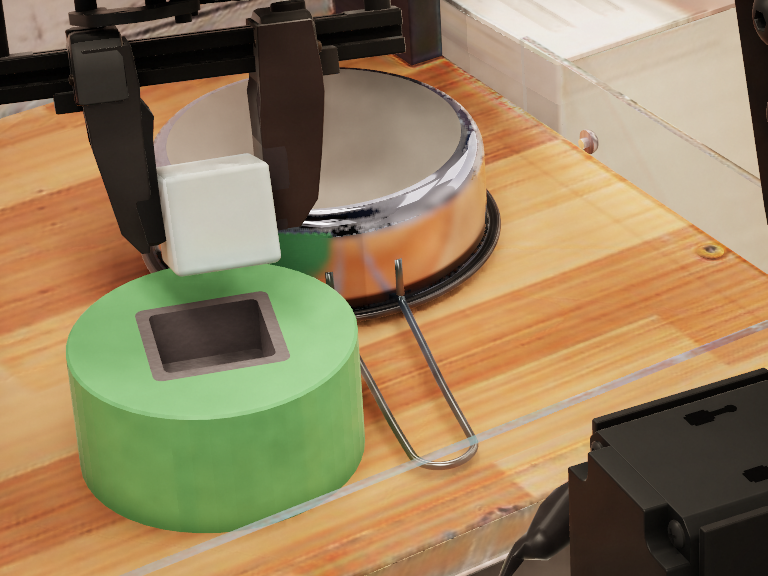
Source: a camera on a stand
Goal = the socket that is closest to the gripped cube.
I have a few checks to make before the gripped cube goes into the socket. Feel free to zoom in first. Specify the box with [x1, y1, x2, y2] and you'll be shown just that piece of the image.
[90, 100, 400, 410]
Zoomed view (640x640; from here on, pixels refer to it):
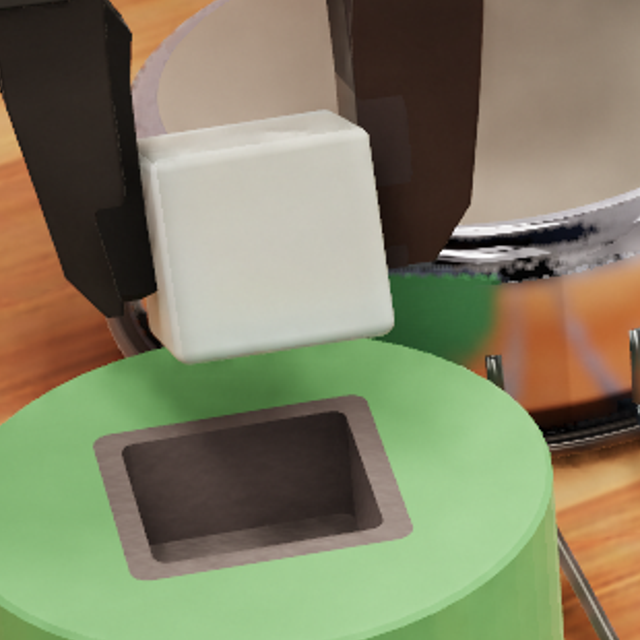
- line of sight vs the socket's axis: 58°
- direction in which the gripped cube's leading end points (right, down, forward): [0.12, 0.98, 0.17]

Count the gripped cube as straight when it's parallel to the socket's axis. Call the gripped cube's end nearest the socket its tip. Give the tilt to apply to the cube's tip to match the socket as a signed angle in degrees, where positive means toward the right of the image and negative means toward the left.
-2°

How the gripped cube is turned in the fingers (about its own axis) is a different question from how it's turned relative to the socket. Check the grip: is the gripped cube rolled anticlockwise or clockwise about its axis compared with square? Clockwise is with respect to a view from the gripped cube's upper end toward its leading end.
anticlockwise

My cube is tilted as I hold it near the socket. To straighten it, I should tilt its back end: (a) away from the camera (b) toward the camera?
b

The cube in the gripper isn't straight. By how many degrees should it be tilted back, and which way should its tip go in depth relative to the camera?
22°, tip away from the camera
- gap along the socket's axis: 16.9 mm
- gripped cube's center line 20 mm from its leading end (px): [249, 162]

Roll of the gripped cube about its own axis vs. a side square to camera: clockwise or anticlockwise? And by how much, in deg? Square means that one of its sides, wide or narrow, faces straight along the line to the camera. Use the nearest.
anticlockwise, 7°
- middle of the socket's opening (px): [251, 485]
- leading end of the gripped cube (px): [272, 337]

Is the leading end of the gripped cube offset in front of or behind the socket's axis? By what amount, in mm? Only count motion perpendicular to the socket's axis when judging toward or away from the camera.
behind, 4.1 mm

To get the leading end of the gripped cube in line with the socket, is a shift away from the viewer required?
no
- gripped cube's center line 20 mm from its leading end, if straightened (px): [257, 182]
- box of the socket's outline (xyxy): [119, 409, 386, 565]
